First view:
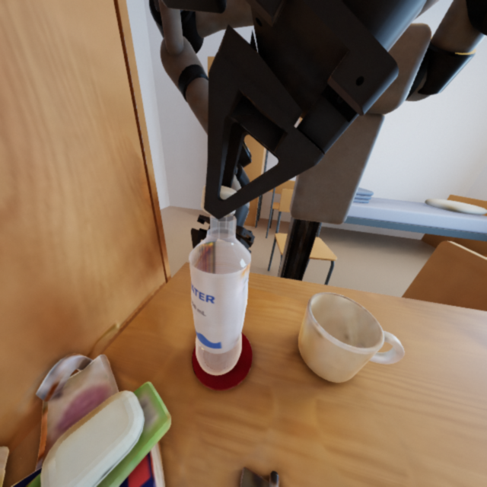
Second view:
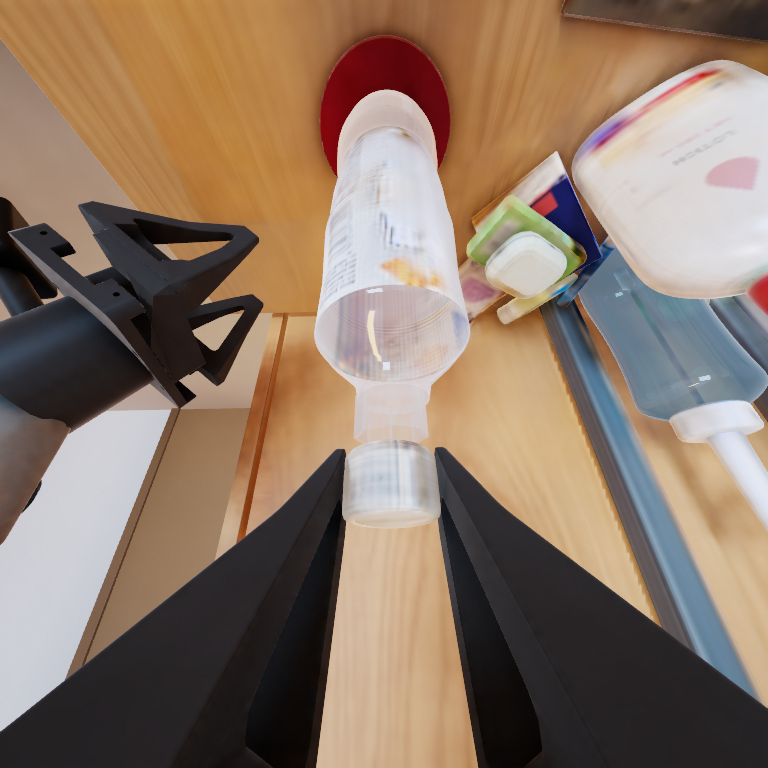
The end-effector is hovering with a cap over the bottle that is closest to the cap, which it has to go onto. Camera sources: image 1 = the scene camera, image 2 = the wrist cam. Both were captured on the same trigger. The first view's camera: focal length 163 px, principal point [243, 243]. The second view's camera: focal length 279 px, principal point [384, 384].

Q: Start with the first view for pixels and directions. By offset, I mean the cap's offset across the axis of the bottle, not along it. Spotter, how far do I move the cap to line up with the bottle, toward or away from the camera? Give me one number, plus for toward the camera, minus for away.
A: +1.8 mm
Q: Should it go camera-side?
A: Yes.
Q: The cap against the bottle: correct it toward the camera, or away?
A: toward the camera
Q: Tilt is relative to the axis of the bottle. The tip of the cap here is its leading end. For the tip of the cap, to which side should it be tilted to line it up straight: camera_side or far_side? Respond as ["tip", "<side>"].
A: ["tip", "camera_side"]
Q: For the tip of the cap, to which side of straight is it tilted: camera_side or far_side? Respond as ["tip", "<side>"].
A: ["tip", "far_side"]
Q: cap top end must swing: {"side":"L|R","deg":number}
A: {"side":"L","deg":8}
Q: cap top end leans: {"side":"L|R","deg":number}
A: {"side":"R","deg":8}
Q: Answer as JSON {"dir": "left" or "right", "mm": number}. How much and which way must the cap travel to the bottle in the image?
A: {"dir": "right", "mm": 4.4}
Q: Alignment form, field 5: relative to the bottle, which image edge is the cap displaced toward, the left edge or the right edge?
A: Left edge
